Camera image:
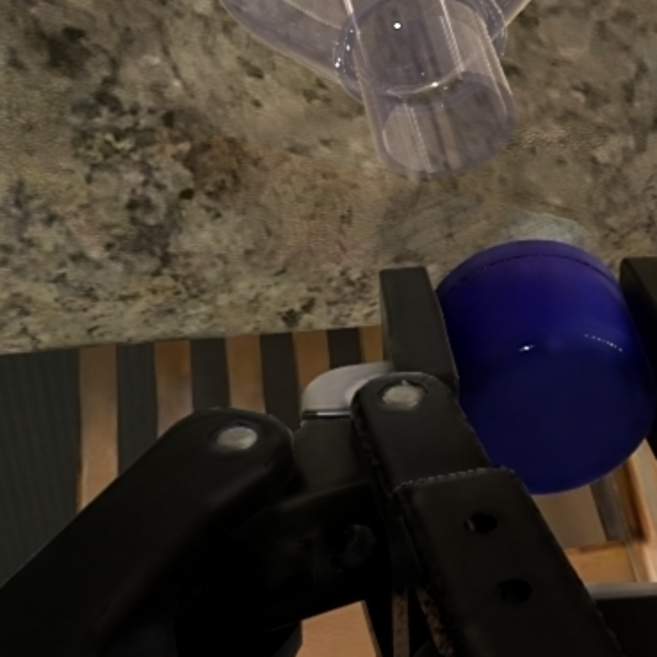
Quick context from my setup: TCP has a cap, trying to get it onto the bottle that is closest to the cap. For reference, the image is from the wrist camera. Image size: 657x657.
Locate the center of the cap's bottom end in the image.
x=523, y=322
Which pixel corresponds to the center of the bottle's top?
x=445, y=127
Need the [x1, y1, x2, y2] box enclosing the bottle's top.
[372, 71, 516, 179]
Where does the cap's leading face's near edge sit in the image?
x=498, y=243
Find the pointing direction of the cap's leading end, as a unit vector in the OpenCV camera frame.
[-0.10, -0.50, 0.86]
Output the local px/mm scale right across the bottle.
5.8
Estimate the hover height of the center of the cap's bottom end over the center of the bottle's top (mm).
37.8 mm
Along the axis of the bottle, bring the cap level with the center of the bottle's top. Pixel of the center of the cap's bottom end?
x=466, y=150
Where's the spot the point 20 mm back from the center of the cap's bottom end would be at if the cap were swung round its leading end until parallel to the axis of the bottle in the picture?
x=560, y=437
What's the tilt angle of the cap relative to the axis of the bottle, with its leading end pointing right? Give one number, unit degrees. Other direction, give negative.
2
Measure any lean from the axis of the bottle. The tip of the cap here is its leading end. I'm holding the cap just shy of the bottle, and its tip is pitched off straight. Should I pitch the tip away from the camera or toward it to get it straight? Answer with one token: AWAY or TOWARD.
TOWARD
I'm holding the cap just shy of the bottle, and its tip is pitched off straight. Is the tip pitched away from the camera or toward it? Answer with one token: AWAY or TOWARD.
AWAY
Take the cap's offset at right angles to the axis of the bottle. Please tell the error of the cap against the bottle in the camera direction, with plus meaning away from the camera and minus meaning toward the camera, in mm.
+7.0 mm
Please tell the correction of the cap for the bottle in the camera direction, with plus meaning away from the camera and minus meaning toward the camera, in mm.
-7.0 mm
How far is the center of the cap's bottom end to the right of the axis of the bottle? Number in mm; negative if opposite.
2.3
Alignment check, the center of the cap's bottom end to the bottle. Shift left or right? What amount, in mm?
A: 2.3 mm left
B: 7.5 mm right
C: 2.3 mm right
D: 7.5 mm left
A
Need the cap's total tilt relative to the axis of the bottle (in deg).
17°
